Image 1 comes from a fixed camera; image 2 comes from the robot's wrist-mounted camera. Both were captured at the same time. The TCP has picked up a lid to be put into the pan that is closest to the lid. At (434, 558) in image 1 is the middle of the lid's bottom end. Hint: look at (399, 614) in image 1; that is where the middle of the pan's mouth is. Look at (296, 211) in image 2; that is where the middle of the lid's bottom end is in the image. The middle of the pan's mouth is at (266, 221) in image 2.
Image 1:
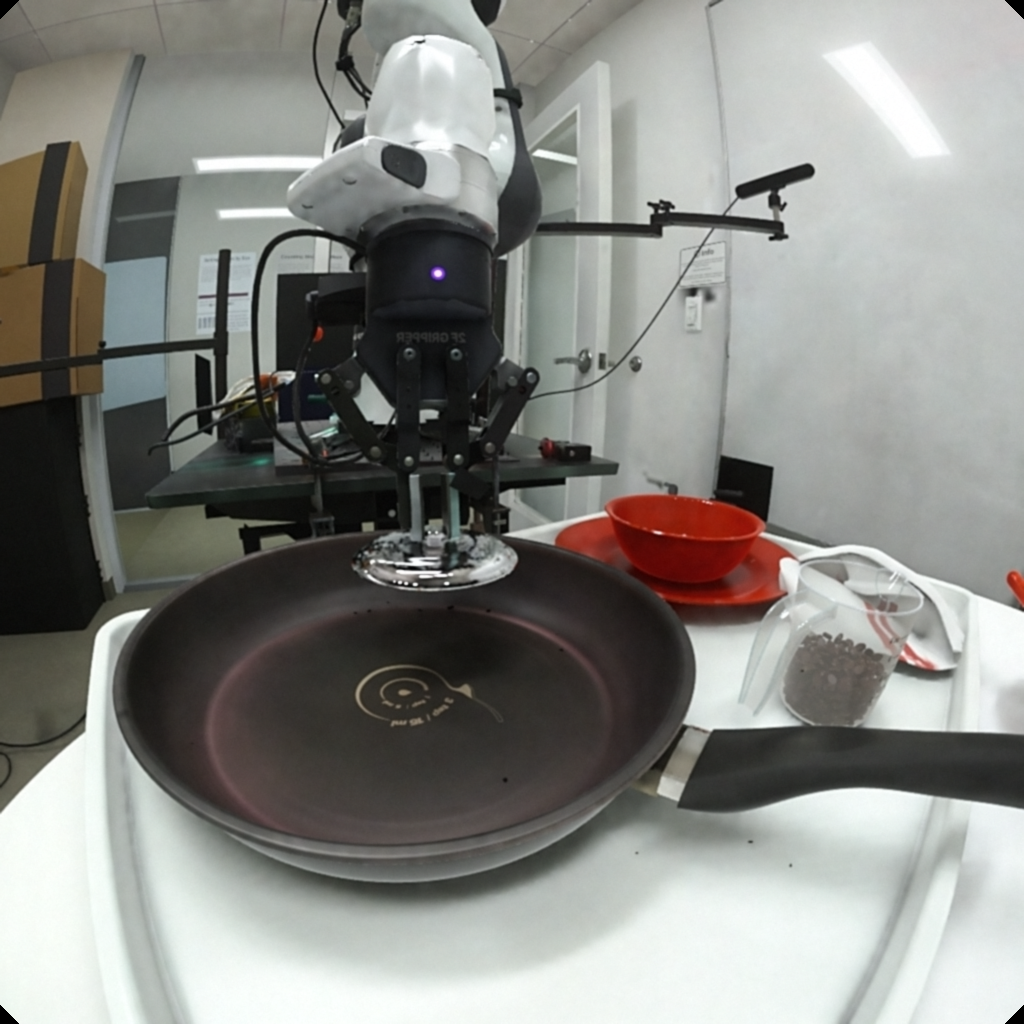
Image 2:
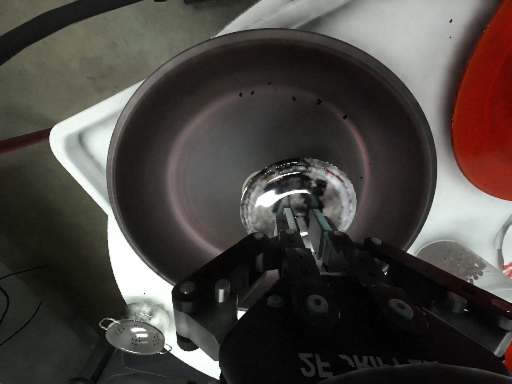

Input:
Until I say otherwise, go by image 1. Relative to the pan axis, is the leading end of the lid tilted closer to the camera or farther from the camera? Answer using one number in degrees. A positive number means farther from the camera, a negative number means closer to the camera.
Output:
-1

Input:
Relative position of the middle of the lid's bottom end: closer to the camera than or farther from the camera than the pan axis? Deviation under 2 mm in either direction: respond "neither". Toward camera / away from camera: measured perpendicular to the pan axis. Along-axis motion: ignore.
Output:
farther

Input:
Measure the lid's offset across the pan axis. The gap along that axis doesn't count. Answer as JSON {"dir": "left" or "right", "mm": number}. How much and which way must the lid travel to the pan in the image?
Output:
{"dir": "left", "mm": 21.4}

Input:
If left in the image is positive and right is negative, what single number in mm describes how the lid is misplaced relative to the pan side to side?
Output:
-21.4 mm
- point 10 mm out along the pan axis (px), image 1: (398, 597)
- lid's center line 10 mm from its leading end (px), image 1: (434, 542)
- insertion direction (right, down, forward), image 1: [-0.03, 0.96, 0.26]
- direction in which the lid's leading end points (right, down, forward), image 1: [-0.02, 0.97, 0.25]
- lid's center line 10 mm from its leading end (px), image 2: (298, 218)
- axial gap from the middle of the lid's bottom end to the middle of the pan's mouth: 20.5 mm
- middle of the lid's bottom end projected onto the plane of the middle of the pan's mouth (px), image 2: (293, 199)
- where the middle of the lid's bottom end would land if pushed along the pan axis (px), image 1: (435, 590)

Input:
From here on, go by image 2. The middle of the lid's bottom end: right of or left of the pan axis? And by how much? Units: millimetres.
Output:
28.4 mm right

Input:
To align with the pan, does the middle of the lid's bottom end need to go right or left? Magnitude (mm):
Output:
28.4 mm left
